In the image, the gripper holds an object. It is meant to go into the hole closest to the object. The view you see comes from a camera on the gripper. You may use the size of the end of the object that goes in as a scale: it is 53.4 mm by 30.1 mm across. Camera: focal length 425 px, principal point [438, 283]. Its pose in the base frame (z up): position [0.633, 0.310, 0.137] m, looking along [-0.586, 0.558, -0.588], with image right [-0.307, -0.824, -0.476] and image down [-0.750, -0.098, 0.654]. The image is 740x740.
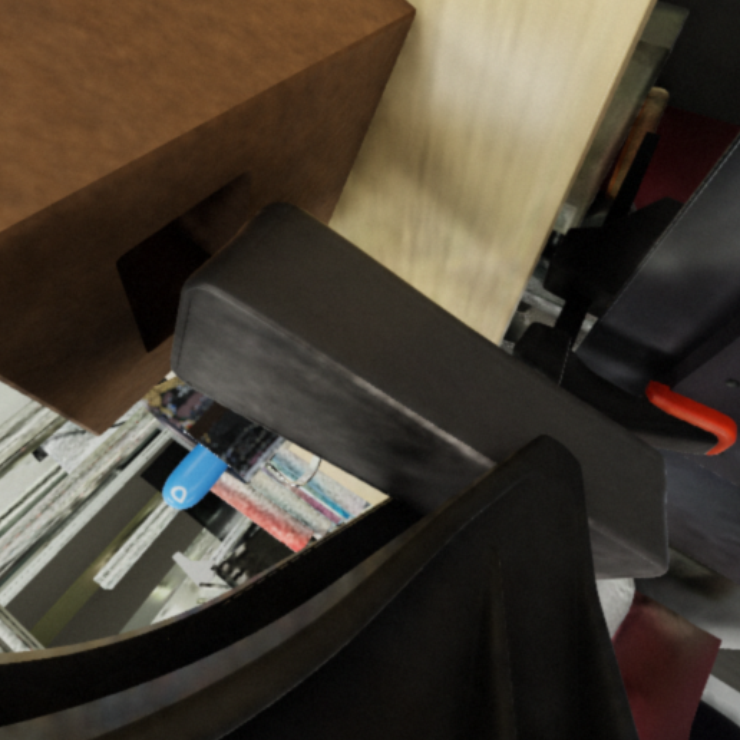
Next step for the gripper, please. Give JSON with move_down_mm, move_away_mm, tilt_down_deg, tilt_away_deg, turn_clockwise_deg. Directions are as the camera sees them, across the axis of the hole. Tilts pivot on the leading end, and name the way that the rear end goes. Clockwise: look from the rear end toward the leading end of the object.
{"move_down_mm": 0.4, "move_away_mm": -3.0, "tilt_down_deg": 6, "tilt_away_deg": -3, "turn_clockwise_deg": -9}
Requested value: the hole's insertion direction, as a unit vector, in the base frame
[0.76, 0.65, 0.00]
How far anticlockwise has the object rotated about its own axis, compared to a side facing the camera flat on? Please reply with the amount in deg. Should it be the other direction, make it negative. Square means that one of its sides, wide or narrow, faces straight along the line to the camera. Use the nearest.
-28.5
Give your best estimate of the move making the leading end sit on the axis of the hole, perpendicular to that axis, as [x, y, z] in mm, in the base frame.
[1.8, -2.1, 1.3]
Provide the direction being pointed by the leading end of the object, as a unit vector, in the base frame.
[0.77, 0.63, 0.12]
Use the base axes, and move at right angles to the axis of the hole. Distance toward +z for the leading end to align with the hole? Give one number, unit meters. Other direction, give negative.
+0.001
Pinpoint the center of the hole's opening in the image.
[194, 273]
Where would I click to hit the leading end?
[213, 286]
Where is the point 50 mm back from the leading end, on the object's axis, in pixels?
[383, 391]
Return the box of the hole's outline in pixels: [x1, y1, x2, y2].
[120, 170, 251, 350]
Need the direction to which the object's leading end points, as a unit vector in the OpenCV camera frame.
[-0.81, -0.56, -0.17]
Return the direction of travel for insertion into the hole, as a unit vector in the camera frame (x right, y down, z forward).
[-0.77, -0.63, -0.08]
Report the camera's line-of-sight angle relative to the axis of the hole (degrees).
71.1°
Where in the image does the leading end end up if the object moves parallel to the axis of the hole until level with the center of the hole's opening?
[199, 275]
